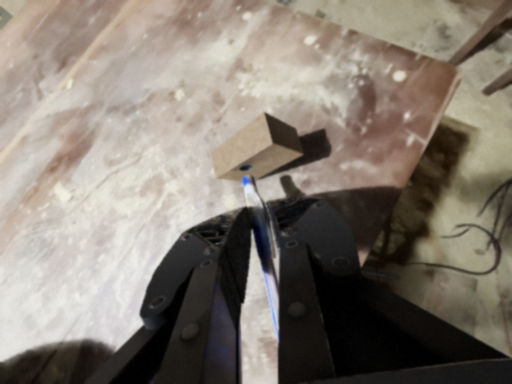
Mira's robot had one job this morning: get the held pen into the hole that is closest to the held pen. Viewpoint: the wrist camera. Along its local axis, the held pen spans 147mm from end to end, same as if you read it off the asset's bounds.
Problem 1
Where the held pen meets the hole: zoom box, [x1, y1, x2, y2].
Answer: [210, 130, 310, 230]
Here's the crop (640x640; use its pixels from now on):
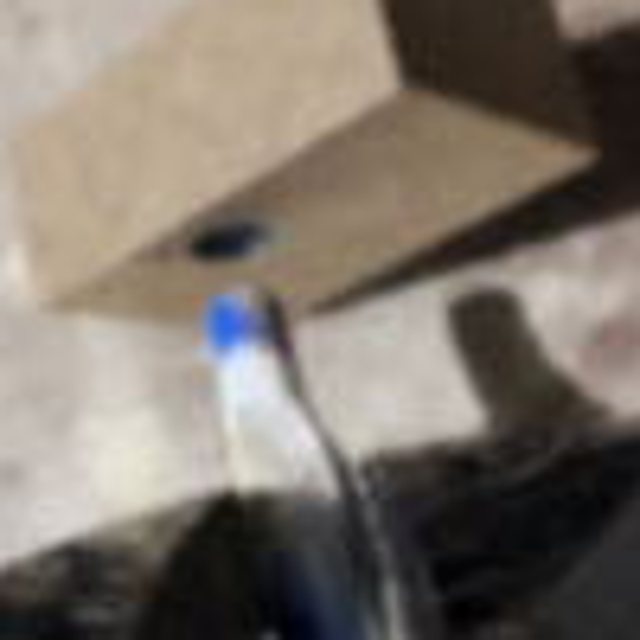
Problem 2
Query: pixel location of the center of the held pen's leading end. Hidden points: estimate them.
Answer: [243, 296]
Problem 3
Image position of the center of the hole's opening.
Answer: [232, 243]
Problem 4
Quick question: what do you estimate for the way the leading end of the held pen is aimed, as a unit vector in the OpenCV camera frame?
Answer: [-0.20, -0.88, 0.43]
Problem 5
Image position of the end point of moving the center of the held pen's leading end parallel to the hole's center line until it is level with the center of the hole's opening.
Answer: [232, 249]
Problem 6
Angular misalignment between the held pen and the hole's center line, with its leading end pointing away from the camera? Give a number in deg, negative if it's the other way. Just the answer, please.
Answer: 11
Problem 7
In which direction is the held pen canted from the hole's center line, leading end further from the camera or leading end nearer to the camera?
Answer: Further
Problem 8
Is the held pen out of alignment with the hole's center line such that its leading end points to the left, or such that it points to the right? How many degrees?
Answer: 1° right
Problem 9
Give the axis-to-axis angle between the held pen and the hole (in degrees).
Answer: 11
